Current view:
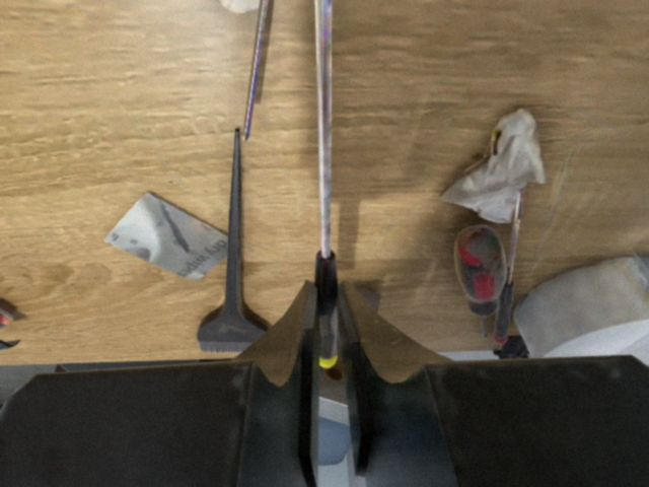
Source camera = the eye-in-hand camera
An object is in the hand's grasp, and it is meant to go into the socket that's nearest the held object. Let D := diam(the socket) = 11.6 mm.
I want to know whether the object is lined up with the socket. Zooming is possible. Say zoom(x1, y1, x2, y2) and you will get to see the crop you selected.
zoom(270, 310, 380, 420)
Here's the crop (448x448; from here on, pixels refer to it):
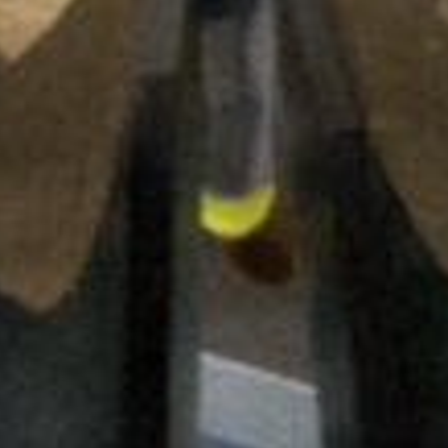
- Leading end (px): [231, 199]
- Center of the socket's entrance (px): [268, 239]
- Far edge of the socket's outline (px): [282, 198]
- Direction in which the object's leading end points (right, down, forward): [0.01, 0.64, 0.77]
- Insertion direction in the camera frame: [-0.12, 0.63, 0.76]
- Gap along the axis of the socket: 8 mm
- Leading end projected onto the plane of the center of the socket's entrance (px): [222, 225]
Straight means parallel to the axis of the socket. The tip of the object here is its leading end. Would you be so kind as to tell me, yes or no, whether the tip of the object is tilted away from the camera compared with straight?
Yes
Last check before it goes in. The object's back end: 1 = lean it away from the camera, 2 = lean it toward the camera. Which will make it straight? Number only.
1
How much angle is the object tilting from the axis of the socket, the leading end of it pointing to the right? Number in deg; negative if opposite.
7.0
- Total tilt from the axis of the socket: 7.5°
